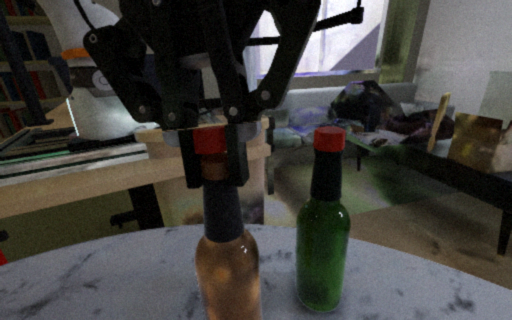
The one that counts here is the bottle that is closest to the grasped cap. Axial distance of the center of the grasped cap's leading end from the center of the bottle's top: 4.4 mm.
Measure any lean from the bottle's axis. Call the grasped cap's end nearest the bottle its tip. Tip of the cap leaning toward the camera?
Yes
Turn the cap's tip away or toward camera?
away
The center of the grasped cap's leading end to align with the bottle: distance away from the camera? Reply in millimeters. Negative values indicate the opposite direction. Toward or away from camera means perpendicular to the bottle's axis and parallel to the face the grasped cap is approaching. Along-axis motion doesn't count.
-1.7
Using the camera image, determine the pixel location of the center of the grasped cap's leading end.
(214, 149)
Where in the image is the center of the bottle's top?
(216, 157)
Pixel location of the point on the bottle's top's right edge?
(232, 155)
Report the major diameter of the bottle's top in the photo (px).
32
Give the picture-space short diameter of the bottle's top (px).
11
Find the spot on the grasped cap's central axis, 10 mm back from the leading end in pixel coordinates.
(212, 134)
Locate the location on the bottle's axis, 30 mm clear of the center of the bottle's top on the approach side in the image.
(210, 109)
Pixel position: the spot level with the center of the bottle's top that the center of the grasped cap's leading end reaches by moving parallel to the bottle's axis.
(215, 156)
